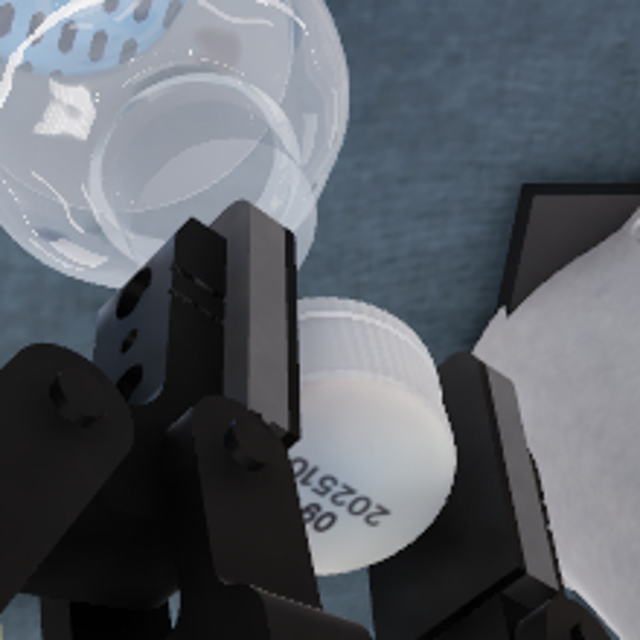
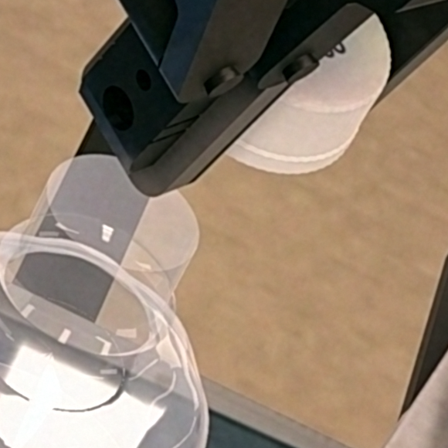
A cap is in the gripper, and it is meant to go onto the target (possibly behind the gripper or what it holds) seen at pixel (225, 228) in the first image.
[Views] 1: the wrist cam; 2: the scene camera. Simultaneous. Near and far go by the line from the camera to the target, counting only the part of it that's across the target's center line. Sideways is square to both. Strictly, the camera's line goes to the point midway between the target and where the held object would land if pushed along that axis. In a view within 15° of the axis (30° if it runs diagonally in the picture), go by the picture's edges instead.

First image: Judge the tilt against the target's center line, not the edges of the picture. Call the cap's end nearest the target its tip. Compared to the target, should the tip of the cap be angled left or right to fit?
Left.

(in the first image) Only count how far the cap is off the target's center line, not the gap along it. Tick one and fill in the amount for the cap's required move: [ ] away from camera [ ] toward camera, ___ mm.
Toward camera, 11 mm

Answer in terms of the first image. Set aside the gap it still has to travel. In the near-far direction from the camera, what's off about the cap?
It's too far from the camera.
